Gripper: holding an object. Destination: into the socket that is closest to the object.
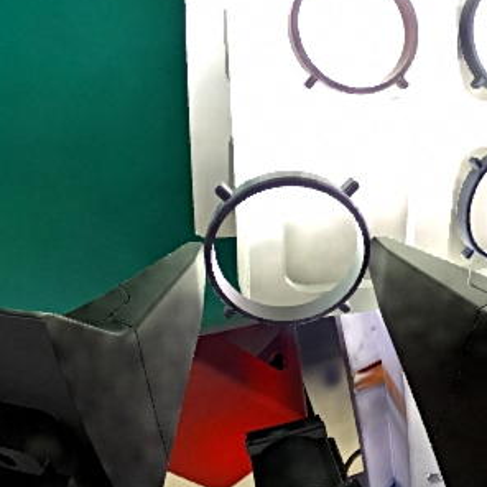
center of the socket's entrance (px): (352, 221)
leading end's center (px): (286, 247)
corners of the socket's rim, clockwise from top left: (281, 148), (420, 146), (409, 282), (280, 296)
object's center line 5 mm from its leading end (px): (288, 255)
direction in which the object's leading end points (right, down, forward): [0.00, -0.28, 0.96]
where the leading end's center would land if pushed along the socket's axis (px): (274, 224)

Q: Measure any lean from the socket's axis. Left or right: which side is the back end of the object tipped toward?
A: Left

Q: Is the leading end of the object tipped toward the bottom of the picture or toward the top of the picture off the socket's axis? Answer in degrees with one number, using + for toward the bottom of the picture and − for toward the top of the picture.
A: -7

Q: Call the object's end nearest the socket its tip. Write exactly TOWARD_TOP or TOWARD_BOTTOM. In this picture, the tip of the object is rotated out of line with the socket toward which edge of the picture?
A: TOWARD_TOP
